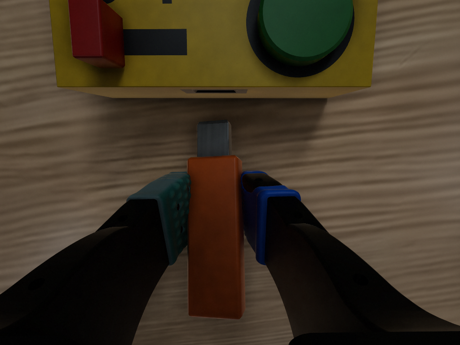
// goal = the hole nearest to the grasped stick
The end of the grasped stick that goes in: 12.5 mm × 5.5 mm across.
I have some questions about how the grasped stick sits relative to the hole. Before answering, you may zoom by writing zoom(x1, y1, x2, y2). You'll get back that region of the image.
zoom(140, 50, 320, 230)
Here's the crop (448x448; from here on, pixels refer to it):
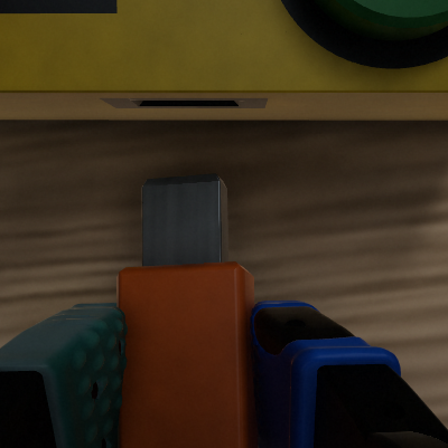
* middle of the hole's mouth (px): (186, 103)
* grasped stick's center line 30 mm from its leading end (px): (187, 371)
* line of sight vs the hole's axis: 84°
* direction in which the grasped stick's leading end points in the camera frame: [-0.02, -1.00, 0.10]
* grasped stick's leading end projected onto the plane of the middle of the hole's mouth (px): (184, 104)
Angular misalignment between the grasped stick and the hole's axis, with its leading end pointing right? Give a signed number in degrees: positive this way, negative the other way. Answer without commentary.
0
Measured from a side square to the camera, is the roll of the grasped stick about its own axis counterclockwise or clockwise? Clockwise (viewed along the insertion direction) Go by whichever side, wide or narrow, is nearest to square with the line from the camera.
counterclockwise
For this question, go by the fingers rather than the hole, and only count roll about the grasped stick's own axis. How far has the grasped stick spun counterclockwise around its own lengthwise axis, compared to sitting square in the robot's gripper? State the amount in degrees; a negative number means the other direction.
+11
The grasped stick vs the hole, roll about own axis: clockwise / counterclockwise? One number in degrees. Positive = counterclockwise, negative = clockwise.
+11
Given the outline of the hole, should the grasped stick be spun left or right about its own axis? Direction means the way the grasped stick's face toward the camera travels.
right
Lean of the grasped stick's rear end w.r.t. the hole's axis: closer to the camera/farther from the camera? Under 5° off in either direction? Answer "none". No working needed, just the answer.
closer
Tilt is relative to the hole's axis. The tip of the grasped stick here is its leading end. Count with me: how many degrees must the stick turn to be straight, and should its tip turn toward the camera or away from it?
15 degrees, toward the camera.
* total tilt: 15°
